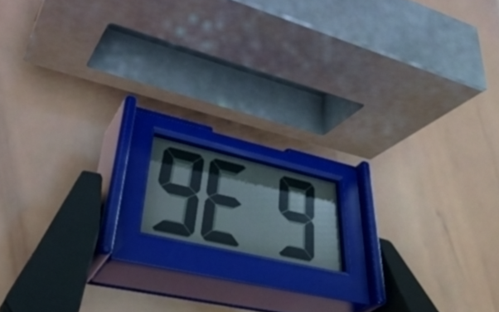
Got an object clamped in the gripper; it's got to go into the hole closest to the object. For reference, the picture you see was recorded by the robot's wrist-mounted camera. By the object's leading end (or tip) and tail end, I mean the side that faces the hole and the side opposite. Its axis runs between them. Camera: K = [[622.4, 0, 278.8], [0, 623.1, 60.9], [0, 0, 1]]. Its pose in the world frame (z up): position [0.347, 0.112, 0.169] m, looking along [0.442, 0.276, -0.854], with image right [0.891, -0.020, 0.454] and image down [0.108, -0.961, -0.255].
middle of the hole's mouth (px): [230, 86]
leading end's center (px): [242, 147]
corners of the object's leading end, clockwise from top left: [127, 92], [370, 160], [334, 190], [104, 132]
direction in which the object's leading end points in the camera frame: [-0.01, -0.77, 0.64]
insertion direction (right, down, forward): [0.04, -0.83, 0.55]
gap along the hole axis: 11.8 mm
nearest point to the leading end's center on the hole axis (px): [225, 131]
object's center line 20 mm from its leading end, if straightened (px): [236, 230]

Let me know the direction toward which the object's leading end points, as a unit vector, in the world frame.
[0.19, 0.92, -0.35]

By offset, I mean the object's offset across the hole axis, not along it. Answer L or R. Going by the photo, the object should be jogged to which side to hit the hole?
L

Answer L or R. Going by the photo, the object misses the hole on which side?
R

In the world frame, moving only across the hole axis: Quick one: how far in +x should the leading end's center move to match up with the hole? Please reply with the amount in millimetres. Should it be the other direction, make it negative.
-6.3

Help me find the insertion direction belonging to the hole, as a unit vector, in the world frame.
[0.19, 0.95, -0.24]

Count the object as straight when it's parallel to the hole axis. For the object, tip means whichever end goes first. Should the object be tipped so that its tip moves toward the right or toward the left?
Its tip should move toward the right.

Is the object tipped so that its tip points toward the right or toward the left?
Its tip points toward the left.

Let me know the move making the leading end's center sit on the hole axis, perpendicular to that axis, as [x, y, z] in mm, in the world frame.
[-6.3, 2.6, 5.1]

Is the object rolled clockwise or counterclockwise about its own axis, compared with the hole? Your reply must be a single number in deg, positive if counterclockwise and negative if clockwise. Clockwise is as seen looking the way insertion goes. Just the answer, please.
1

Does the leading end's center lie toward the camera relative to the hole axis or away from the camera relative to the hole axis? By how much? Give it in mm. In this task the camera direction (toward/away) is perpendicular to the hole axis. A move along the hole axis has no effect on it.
away, 7.5 mm

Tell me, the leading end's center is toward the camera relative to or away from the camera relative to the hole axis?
away

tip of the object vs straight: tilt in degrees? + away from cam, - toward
+6°

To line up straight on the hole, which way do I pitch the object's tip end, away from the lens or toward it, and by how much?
Toward the lens, 6°
